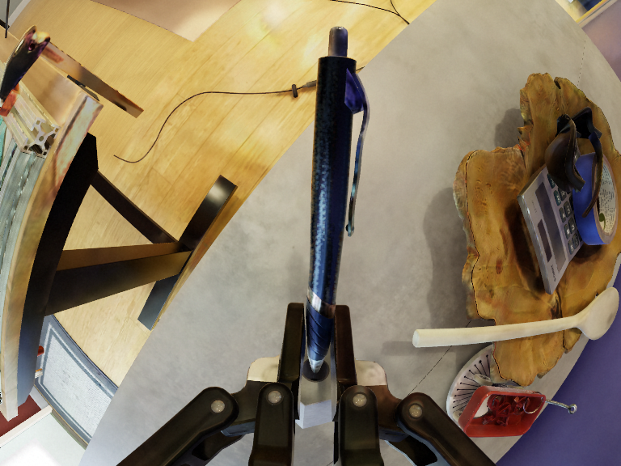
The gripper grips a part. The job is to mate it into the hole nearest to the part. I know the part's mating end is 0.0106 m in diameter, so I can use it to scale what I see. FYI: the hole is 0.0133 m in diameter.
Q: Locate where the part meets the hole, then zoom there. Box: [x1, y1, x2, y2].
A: [280, 310, 380, 410]
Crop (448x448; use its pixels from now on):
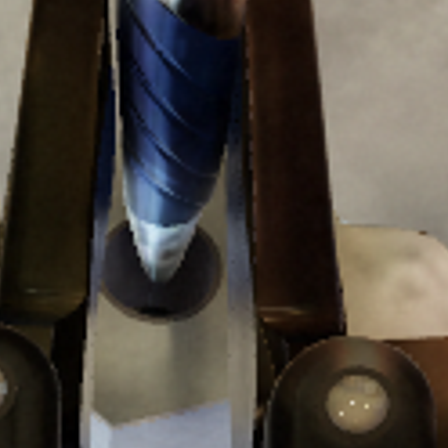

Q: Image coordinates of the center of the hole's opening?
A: x=158, y=266

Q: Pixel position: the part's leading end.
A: x=159, y=273

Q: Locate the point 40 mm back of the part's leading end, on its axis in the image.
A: x=181, y=31

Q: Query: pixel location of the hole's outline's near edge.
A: x=151, y=316

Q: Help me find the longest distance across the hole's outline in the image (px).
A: 115 px

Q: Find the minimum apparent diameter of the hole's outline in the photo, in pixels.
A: 97 px

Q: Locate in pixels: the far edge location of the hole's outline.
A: x=164, y=219

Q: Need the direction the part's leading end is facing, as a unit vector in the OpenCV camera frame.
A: [-0.04, 0.89, 0.45]

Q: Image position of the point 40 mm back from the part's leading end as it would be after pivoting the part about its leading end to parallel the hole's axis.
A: x=185, y=74

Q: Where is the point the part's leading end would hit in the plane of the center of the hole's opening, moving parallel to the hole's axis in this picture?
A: x=158, y=278

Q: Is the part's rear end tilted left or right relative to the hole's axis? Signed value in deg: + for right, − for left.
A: -1

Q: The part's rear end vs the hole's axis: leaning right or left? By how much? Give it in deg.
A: Left, 1°

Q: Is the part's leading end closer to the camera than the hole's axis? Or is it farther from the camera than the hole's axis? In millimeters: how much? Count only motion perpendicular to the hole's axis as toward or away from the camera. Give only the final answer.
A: Closer, 1.6 mm

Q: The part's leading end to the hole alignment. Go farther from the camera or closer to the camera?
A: Farther

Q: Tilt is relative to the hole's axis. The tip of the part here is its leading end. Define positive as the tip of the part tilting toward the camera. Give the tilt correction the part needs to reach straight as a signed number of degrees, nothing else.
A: -7

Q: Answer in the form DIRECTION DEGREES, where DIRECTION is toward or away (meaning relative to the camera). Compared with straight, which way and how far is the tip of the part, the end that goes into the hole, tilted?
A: toward 7
